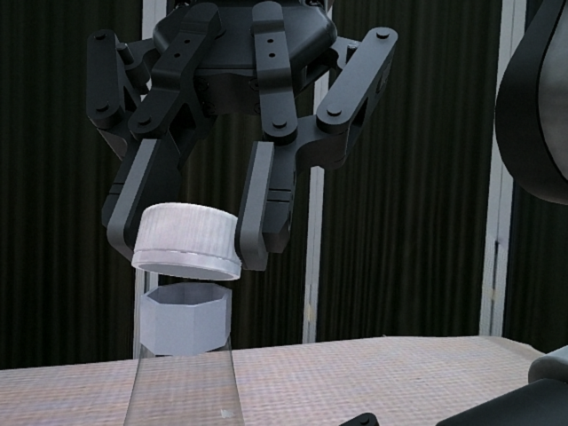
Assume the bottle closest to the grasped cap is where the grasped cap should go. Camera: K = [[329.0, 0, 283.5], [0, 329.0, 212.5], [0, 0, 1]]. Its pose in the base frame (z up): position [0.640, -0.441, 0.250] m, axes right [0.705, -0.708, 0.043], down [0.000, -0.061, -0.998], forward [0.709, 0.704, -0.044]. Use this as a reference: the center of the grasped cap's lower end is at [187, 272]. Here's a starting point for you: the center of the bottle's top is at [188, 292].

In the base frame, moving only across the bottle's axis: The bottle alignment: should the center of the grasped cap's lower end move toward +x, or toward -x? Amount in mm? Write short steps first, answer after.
Move to the right ≈ 0.5 mm, along [0.87, -0.49, 0.00]
Move away from the viewer ≈ -0.2 mm, along [0.49, 0.87, 0.00]
x: 0.5 × 0.87 + -0.2 × 0.49 = 0.3 mm
Final answer: 0.3 mm +x
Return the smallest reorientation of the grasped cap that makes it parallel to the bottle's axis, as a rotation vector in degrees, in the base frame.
[13, -17, 0]
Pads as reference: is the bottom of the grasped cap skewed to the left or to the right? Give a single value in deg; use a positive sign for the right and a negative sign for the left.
0
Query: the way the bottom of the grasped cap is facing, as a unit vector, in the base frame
[-0.28, -0.22, -0.93]
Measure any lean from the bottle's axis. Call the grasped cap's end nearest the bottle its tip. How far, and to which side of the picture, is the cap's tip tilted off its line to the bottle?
8° to the left
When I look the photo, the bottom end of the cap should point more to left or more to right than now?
right
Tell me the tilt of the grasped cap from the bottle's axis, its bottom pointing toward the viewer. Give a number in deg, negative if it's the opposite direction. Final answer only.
+20
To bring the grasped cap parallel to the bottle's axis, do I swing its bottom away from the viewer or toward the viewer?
Away
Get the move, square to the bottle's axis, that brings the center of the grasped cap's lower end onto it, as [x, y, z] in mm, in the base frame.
[0.4, -0.4, 0.0]
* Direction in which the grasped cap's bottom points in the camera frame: [-0.08, 0.95, -0.32]
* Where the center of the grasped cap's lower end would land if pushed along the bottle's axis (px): [186, 292]
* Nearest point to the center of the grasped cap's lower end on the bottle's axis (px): [189, 272]
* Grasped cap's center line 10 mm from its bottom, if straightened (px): [188, 239]
